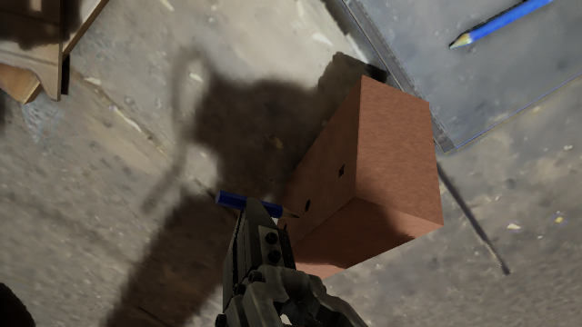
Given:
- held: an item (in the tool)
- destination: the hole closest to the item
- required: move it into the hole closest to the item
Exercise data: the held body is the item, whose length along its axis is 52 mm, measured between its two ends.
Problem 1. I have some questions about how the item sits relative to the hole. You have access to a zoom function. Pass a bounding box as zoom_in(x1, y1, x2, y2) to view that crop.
zoom_in(230, 150, 330, 250)
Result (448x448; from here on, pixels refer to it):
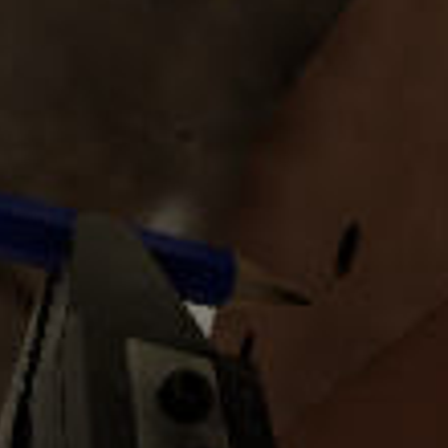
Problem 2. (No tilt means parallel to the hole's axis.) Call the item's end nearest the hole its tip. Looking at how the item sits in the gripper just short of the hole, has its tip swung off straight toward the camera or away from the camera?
Its tip has swung 15° away from the camera.
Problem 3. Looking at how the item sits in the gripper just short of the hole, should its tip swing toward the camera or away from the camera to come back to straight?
Its tip should swing 15° toward the camera.
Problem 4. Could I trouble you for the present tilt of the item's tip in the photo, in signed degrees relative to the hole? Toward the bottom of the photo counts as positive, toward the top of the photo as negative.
-2°
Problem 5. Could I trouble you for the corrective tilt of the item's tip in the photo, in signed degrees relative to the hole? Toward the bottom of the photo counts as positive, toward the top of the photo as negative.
+2°
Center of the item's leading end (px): (309, 301)
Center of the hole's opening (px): (346, 250)
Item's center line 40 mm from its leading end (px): (37, 234)
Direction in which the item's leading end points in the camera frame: [0.85, 0.28, 0.43]
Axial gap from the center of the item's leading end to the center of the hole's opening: 2.4 mm
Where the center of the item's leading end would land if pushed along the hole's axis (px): (325, 306)
